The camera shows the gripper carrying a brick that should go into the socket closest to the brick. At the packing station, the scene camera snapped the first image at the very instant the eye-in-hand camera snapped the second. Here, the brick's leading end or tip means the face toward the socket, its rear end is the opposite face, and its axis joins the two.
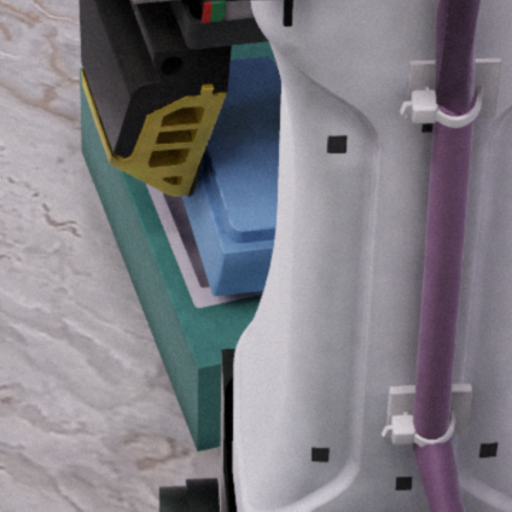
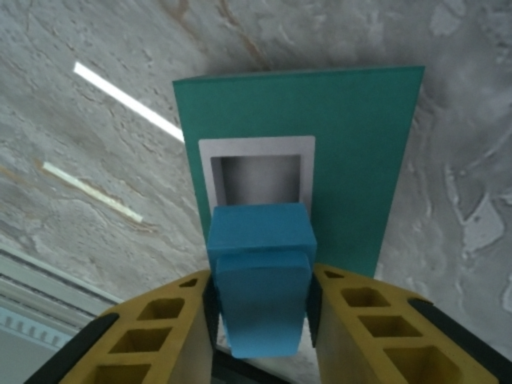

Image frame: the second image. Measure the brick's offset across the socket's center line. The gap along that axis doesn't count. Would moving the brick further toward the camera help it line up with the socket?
Yes

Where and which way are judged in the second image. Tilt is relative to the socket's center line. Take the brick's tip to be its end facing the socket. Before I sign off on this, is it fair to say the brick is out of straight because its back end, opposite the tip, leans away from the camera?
Yes

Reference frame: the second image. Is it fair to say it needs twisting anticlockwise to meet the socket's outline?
Yes

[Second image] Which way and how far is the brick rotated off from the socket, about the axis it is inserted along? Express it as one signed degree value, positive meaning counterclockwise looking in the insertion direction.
-2°

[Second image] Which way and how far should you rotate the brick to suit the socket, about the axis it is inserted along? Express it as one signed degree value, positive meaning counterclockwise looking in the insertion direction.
+2°

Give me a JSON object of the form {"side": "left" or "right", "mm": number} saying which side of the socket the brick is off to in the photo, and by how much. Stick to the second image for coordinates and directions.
{"side": "right", "mm": 1.4}

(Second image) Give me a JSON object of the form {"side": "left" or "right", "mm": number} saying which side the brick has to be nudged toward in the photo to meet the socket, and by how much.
{"side": "left", "mm": 1.4}

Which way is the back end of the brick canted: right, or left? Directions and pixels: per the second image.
It's canted right.

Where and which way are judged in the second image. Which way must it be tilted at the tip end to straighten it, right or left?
right
